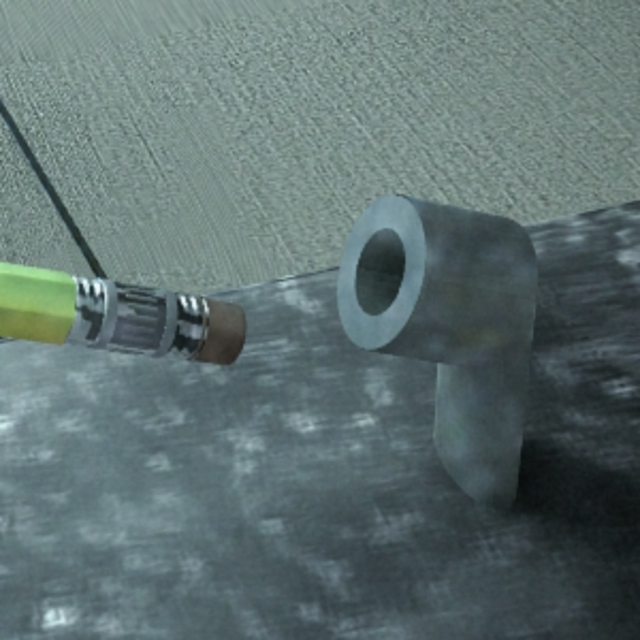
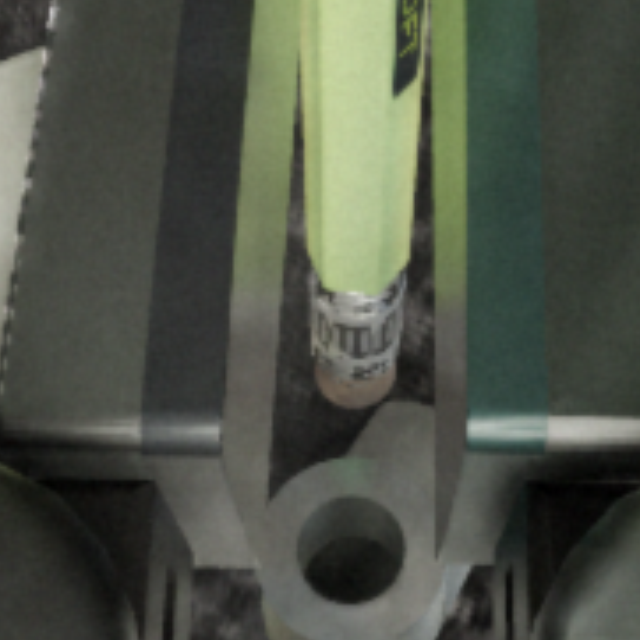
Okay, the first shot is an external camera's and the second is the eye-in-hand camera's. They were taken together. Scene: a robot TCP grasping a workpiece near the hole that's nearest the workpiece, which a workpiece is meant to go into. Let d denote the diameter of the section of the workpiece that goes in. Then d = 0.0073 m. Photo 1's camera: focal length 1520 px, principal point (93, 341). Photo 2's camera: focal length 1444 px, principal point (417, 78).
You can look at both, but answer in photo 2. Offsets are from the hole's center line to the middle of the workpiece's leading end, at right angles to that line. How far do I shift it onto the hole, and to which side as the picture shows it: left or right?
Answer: 0.9 mm to the left
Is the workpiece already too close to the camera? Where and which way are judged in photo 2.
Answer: No
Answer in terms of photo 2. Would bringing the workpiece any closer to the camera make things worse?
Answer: No
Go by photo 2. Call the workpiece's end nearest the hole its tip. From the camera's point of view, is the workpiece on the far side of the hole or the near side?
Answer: The far side
